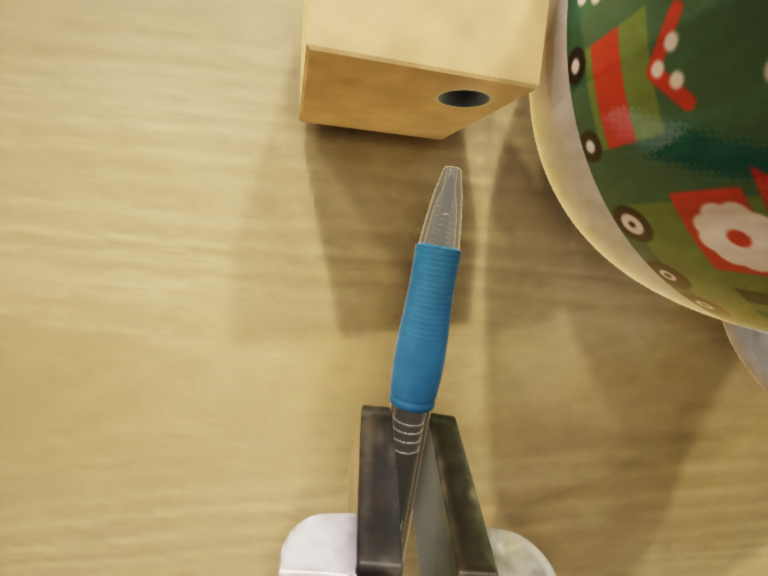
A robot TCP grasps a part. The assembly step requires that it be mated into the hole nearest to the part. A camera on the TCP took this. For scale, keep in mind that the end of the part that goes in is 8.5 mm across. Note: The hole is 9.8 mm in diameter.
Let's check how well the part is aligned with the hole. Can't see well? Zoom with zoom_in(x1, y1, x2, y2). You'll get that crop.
zoom_in(310, 80, 600, 370)
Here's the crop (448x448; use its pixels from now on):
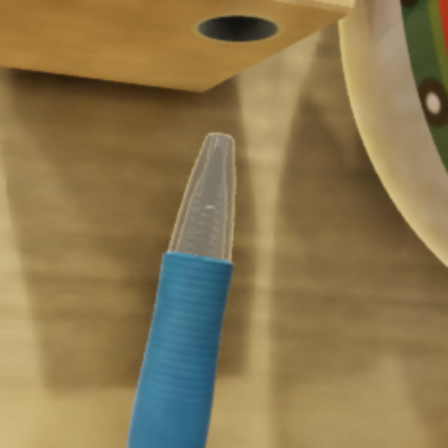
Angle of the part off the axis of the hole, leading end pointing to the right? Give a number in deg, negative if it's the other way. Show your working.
Leading end at (220, 135)
30 mm back along its center line: (181, 345)
If it were straight, that would be at (200, 347)
The difference has a component of 18.9 px to the left
At about 6.91 px/mm, that's 18.9 / 6.91 = 2.7 mm
Its tail end leans asin(2.7 / 30) = 5° that way, so its leading end points to the right
Answer: 5
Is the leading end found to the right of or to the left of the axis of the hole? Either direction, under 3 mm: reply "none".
none
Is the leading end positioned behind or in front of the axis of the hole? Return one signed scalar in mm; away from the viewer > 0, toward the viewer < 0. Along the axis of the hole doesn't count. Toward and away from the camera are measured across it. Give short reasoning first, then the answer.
Leading end at (220, 135), hole at (237, 29)
Gap along the axis ≈ 11.7 mm
Pushed straight in, it lands at (228, 47)
Its miss has a component of 18.0 px away from the viewer
Scale that way ≈ 2.41 px/mm
Offset = 18.0 / 2.41 = 7.5 mm
Answer: 7.5
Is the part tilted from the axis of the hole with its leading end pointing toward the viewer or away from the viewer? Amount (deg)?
Away, 3°
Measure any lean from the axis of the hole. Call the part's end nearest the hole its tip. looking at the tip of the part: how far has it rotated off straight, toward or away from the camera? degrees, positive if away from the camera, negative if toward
+3°
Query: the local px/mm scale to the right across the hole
8.2
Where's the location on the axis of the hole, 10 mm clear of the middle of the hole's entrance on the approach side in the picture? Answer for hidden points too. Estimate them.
(229, 113)
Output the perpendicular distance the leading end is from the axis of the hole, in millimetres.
7.5 mm
